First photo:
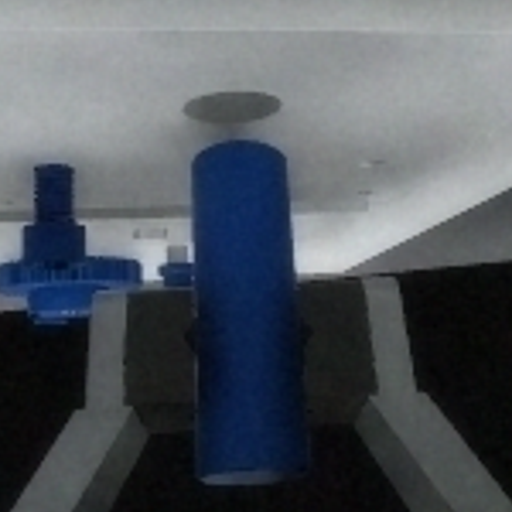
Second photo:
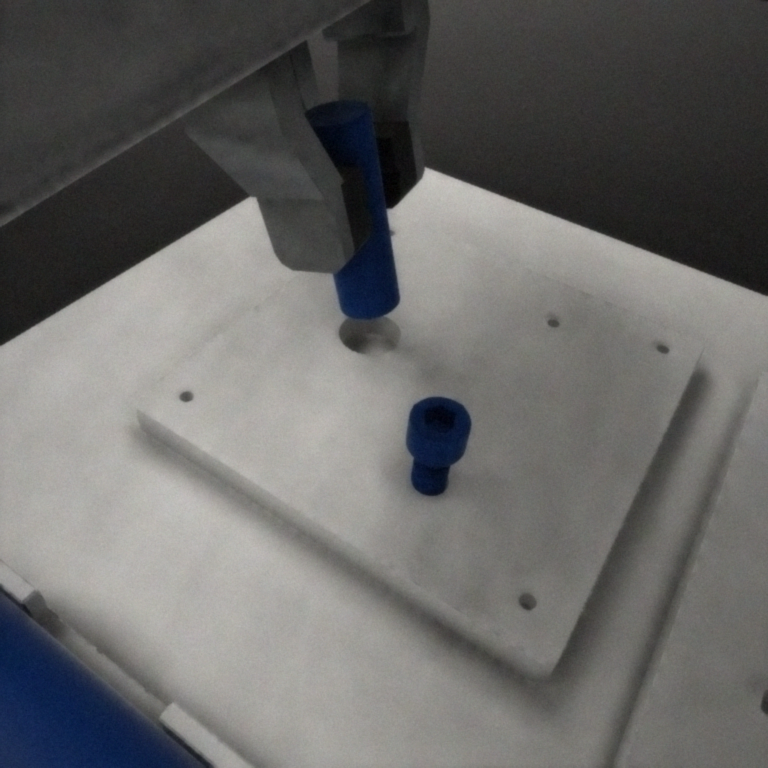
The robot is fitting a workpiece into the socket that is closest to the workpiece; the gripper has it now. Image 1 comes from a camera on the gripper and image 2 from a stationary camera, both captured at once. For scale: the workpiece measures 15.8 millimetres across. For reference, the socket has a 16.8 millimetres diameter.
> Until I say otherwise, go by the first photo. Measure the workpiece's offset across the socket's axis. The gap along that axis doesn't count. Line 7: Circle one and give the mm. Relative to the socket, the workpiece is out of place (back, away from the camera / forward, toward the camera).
Forward, toward the camera, 0.8 mm
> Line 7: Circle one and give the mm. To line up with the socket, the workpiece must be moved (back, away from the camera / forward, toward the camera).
Back, away from the camera, 0.8 mm
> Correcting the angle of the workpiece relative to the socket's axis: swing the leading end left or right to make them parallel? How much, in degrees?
left, 1°
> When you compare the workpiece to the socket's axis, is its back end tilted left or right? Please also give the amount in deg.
left, 1°
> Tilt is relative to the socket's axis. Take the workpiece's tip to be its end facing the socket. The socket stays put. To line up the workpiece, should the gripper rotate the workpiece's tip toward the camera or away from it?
Rotate the tip 13° toward the camera.
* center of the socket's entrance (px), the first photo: [232, 108]
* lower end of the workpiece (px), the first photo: [238, 162]
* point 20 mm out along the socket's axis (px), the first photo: [239, 224]
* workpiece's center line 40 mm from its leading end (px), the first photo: [251, 410]
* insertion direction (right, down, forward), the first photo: [-0.06, -0.97, 0.25]
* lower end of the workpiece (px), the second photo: [370, 303]
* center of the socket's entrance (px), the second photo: [370, 333]
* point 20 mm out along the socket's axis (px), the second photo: [374, 272]
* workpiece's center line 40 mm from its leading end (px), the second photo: [341, 153]
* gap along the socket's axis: 9.7 mm
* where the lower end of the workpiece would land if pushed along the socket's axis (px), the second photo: [368, 330]
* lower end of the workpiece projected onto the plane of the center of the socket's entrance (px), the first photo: [235, 107]
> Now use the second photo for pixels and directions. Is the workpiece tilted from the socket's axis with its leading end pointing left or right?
right
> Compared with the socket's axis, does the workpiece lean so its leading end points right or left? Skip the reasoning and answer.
right
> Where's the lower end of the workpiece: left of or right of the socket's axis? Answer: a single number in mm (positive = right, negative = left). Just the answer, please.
-0.6
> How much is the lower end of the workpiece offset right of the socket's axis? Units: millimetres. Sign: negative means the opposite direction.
-0.6
